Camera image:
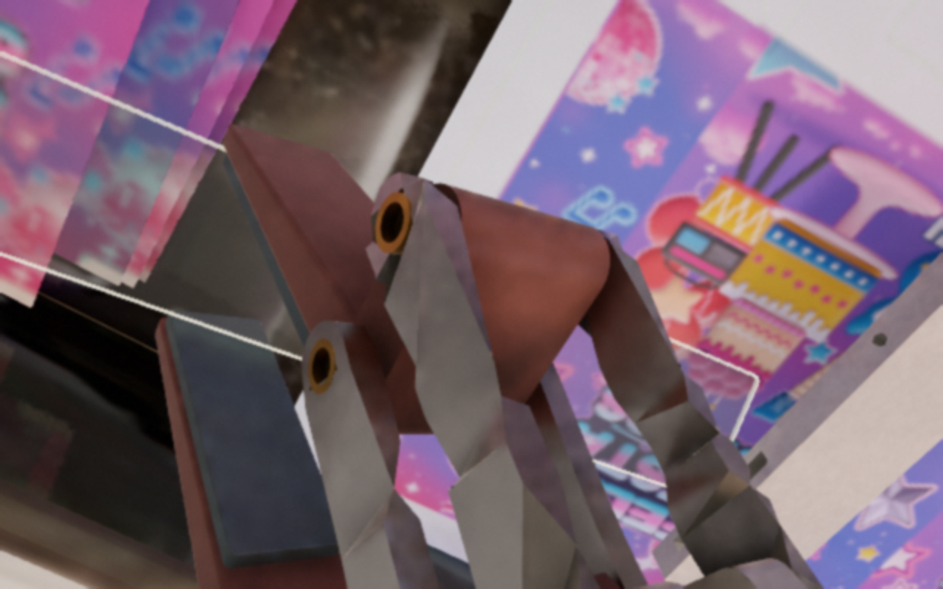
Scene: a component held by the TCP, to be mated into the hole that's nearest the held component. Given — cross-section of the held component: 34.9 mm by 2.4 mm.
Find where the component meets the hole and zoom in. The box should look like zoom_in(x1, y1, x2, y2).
zoom_in(533, 170, 943, 580)
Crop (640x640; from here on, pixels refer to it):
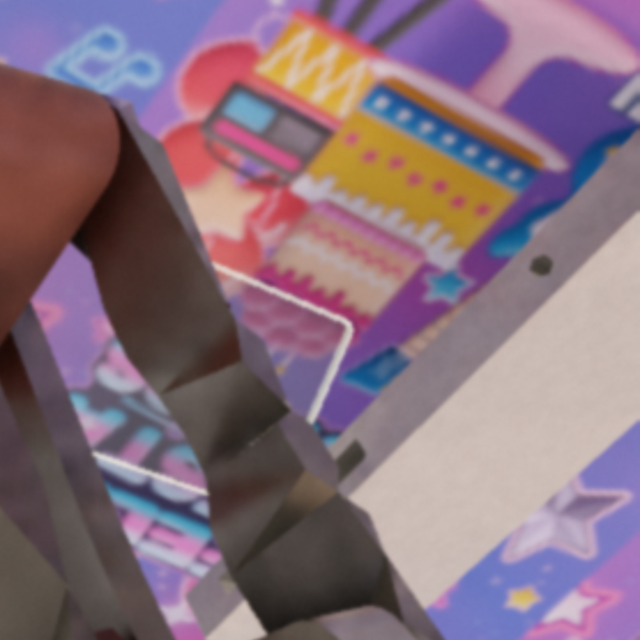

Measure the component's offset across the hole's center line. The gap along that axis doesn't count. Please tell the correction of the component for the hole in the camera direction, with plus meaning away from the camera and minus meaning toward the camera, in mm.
+2.4 mm

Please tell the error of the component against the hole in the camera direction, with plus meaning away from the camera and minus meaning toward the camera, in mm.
-2.4 mm

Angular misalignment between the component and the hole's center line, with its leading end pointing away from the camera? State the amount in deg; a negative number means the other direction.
-7

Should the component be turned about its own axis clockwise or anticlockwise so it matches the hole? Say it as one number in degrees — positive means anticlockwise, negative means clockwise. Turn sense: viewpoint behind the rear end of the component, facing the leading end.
-24

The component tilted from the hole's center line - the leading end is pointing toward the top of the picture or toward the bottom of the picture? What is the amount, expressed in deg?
Down, 3°
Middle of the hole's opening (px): [289, 520]
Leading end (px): [311, 419]
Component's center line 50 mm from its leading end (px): [55, 320]
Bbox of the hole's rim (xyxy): [218, 438, 365, 593]
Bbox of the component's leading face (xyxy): [265, 321, 358, 518]
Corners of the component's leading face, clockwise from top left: [349, 321], [358, 325], [274, 518], [265, 512]
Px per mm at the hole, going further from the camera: 4.9
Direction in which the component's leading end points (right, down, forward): [0.88, 0.36, 0.29]
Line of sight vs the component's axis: 50°
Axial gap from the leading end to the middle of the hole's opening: 3.2 mm
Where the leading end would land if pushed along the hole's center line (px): [325, 424]
